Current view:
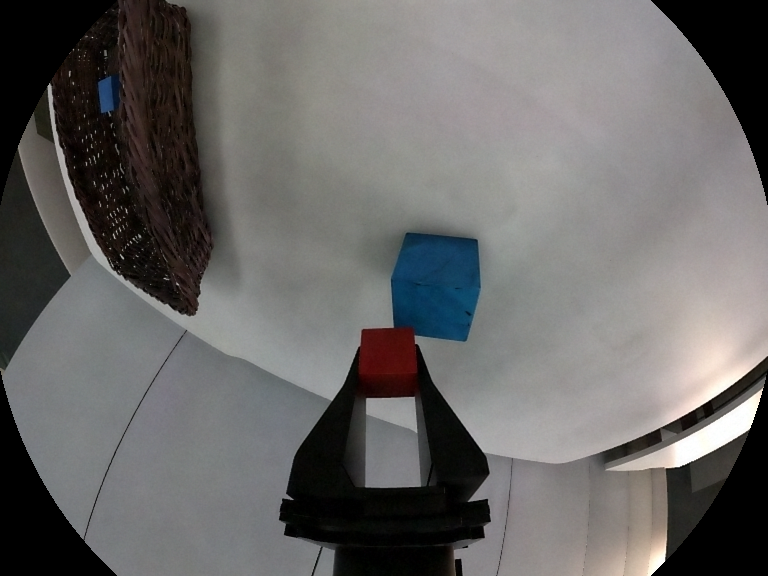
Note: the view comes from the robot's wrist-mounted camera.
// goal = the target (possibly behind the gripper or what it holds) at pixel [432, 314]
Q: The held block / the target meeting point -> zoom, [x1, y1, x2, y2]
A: [310, 210, 550, 450]
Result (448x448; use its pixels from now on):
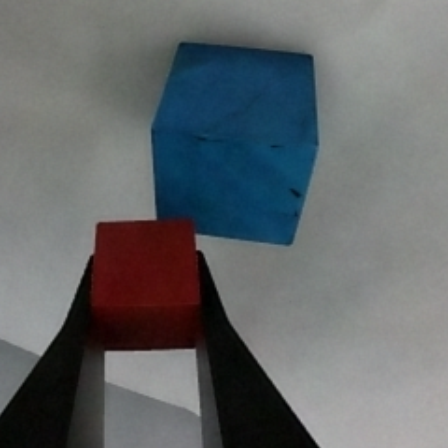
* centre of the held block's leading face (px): (146, 248)
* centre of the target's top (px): (228, 194)
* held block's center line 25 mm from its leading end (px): (148, 319)
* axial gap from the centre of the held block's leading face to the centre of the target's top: 19.5 mm
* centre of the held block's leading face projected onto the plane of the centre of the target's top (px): (159, 201)
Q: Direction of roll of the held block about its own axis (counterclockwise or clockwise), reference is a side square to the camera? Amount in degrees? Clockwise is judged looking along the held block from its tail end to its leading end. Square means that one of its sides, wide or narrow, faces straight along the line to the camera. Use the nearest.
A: counterclockwise, 2°
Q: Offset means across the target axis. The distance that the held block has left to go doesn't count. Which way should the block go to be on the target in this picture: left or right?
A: right
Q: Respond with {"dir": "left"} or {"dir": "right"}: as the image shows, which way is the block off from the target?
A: {"dir": "left"}
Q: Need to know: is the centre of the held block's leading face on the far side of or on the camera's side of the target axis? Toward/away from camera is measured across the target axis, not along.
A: far side
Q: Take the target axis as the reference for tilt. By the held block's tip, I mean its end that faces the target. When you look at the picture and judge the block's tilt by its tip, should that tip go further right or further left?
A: The tip should go further right.
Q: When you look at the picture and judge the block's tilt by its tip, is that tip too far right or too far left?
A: The tip is too far left.
